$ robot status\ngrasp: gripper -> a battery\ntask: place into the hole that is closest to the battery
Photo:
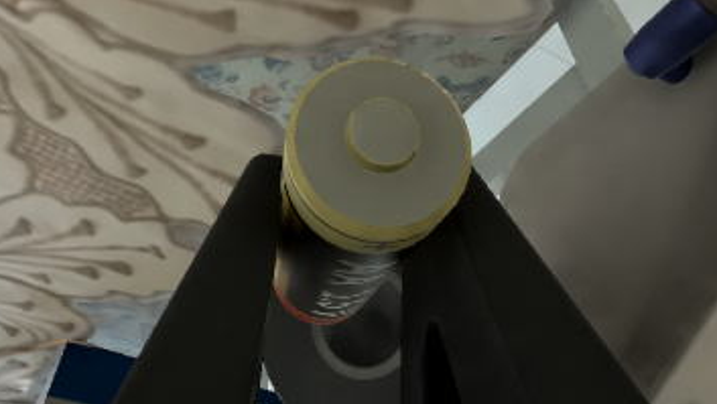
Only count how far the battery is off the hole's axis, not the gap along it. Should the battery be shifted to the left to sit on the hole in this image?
No

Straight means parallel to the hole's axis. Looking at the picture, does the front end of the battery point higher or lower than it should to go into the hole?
higher

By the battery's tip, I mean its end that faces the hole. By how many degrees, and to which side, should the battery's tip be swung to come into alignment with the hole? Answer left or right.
9 degrees, right

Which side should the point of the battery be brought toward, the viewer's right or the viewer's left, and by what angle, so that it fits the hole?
The viewer's right, 9°
